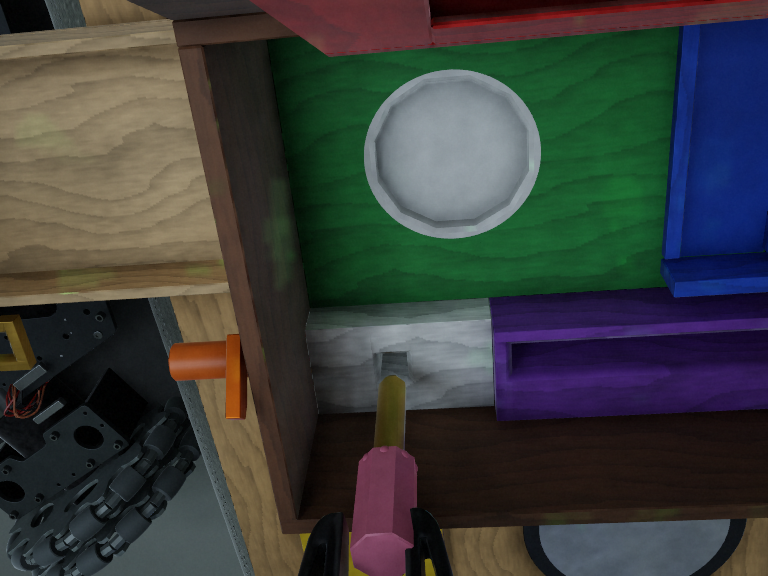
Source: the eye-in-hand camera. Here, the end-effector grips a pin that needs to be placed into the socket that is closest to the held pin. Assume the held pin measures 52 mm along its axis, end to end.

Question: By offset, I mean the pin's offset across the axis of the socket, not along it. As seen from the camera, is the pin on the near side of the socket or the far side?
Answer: near
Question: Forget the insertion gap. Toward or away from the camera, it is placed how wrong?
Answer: Too much toward the camera
